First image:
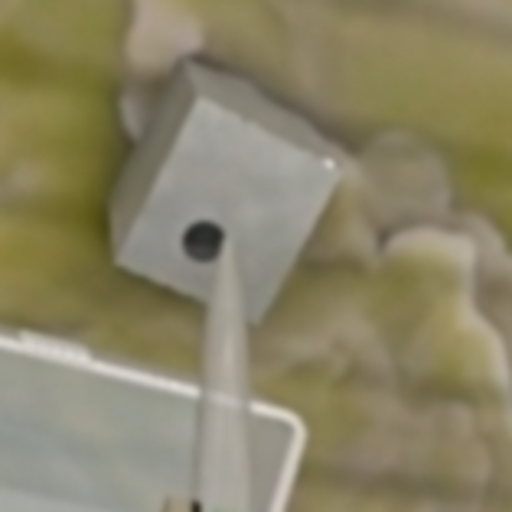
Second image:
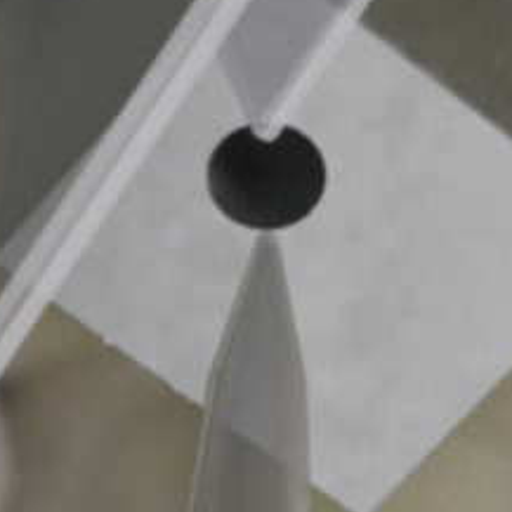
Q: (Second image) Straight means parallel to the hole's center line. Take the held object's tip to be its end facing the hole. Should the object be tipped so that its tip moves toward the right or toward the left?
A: Its tip should move toward the left.

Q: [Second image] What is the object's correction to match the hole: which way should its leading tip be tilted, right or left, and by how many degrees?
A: Left, 2 degrees

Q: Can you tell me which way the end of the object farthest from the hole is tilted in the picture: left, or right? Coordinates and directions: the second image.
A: Left

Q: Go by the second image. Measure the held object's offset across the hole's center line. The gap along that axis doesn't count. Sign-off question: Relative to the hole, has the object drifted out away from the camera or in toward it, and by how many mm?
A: Out away from the camera, 6.1 mm

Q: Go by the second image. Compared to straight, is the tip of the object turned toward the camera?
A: No
